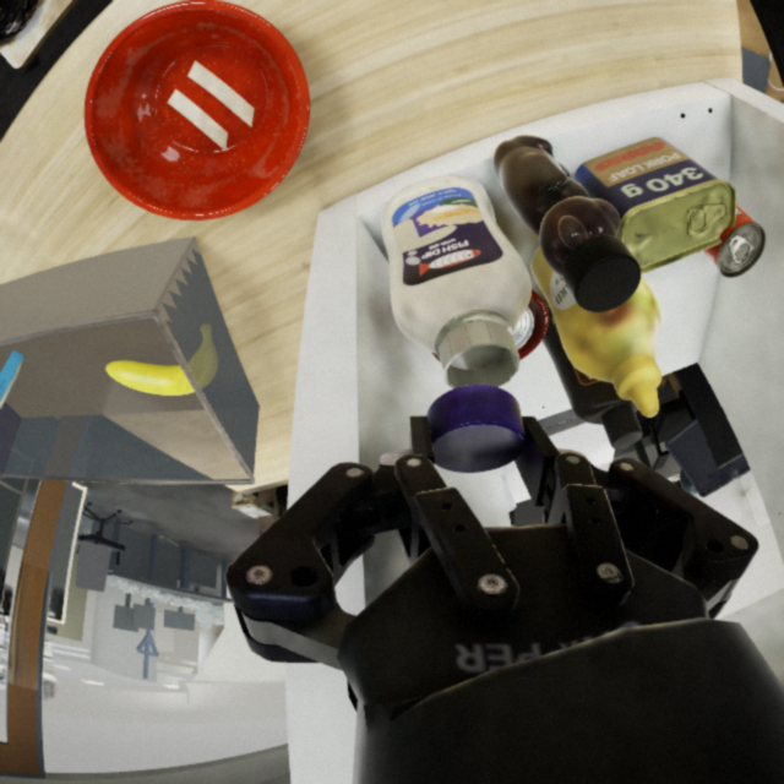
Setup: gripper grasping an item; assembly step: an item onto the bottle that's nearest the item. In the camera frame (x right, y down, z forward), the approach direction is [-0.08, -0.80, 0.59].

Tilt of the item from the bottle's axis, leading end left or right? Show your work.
Leading end at x=472, y=414
10 mm back along its center line: x=475, y=434
If it were straight, that would be at x=477, y=435
The difference has a component of 1.9 px left
At about 2.43 px/mm, that's 1.9 / 2.43 = 0.8 mm
Its rear end leans asin(0.8 / 10) = 5° that way, so its leading end points right
Answer: right
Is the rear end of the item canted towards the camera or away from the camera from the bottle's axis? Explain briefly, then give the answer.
Leading end at x=472, y=414
10 mm back along its center line: x=475, y=434
If it were straight, that would be at x=477, y=435
The difference has a component of 0.7 px towards the camera
At about 1.15 px/mm, that's 0.7 / 1.15 = 0.6 mm
Its rear end leans asin(0.6 / 10) = 3° that way, so its leading end points away from the camera
Answer: towards
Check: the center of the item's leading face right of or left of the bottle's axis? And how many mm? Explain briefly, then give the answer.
Leading end at x=472, y=414, bottle at x=482, y=370
Gap along the axis ≈ 22.5 mm
Pushed straight on, it lands at x=463, y=373
Its miss has a component of 19.1 px left
Scale that way ≈ 2.18 px/mm
Offset = 19.1 / 2.18 = 8.8 mm
Answer: 8.8 mm left
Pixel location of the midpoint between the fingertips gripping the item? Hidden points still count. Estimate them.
x=471, y=435
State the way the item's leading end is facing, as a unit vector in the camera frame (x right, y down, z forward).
[0.02, -0.79, 0.62]
